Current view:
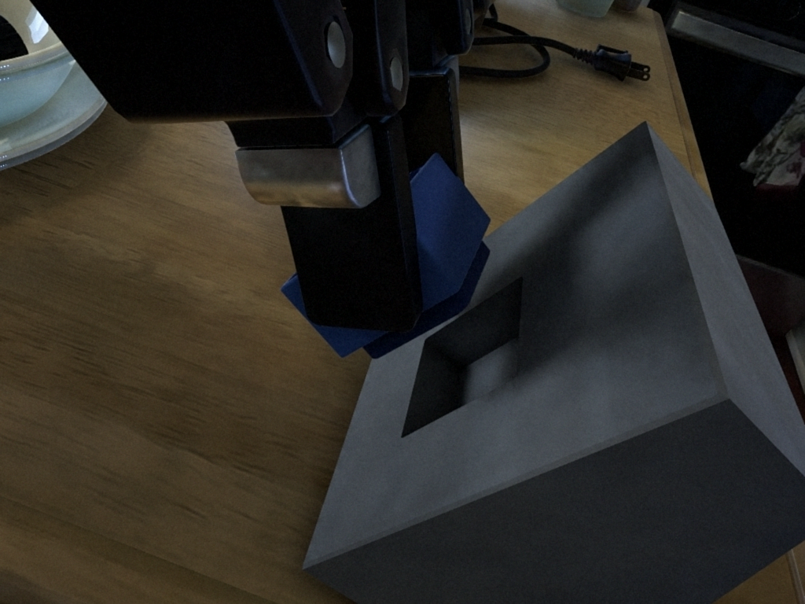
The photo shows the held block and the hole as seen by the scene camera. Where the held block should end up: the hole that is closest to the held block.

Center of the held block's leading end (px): (433, 304)
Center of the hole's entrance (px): (463, 355)
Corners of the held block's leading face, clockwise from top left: (406, 299), (493, 247), (468, 309), (368, 364)
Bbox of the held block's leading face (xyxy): [368, 247, 493, 364]
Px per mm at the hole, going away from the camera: 2.0
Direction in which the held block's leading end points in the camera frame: [0.63, 0.74, 0.23]
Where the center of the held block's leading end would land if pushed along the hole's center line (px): (479, 344)

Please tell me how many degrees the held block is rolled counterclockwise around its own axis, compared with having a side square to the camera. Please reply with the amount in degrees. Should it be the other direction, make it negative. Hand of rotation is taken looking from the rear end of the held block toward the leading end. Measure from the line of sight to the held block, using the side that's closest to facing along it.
-32

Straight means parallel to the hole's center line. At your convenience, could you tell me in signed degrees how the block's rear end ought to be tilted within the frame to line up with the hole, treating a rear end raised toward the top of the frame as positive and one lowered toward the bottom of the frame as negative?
-9°

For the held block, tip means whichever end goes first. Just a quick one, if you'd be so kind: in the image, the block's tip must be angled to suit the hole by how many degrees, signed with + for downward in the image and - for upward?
-9°

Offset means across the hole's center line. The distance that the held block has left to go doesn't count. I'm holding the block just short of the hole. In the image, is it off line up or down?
up

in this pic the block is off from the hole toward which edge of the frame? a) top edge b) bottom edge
a

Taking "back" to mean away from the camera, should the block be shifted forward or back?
back

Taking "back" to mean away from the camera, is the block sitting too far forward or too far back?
too far forward
